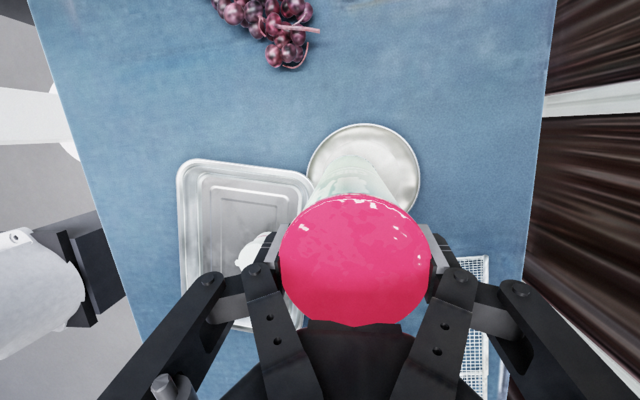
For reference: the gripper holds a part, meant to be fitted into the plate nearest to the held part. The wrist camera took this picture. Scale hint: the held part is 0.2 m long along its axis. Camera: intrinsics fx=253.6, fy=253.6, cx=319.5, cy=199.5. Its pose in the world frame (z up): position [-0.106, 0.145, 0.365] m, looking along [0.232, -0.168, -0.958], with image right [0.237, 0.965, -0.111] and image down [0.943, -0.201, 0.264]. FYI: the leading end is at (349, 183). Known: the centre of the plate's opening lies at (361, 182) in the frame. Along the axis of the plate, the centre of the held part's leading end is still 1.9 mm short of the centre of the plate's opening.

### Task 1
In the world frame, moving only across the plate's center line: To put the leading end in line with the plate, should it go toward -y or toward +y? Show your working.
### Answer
Move to the right ≈ 14.4 mm, along [0.24, 0.97, 0.00]
Move toward the bottom of the picture ≈ -0.7 mm, along [0.97, -0.24, 0.00]
y: 14.4 × 0.97 + -0.7 × -0.24 = 14.1 mm
Answer: +y
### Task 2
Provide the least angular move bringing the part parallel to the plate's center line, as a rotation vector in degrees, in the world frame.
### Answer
[0, 0, 0]
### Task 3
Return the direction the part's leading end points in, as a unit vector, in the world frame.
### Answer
[0.00, 0.00, -1.00]
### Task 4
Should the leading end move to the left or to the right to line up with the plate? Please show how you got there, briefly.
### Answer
Leading end at (349, 183), plate at (361, 182)
Gap along the axis ≈ 1.9 mm
Pushed straight in, it lands at (349, 182)
Its miss has a component of 12.0 px to the left
Scale that way ≈ 0.83 px/mm
Offset = 12.0 / 0.83 = 14.5 mm
Answer: right
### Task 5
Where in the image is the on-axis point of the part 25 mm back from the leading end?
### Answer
(350, 187)
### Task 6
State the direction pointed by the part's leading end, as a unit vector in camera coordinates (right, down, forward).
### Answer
[0.11, -0.26, 0.96]
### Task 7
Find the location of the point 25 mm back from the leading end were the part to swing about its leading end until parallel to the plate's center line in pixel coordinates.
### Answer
(349, 187)
